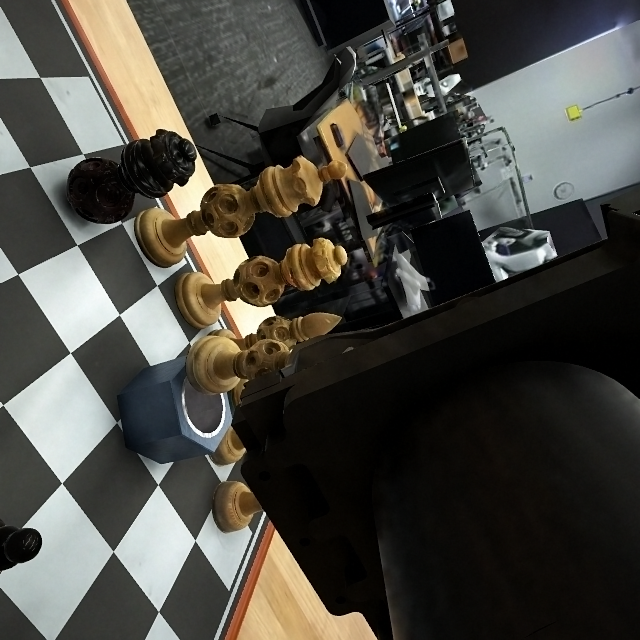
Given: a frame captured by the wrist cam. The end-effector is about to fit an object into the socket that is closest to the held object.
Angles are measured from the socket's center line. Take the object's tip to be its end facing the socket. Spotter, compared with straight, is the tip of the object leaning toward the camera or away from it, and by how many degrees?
Away from the camera, 21°
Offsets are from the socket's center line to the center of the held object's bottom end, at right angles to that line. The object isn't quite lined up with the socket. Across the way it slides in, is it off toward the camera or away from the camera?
toward
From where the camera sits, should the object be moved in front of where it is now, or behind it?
behind
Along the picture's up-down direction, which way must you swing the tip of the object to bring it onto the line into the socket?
Downward
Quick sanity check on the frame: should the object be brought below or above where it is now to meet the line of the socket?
Below
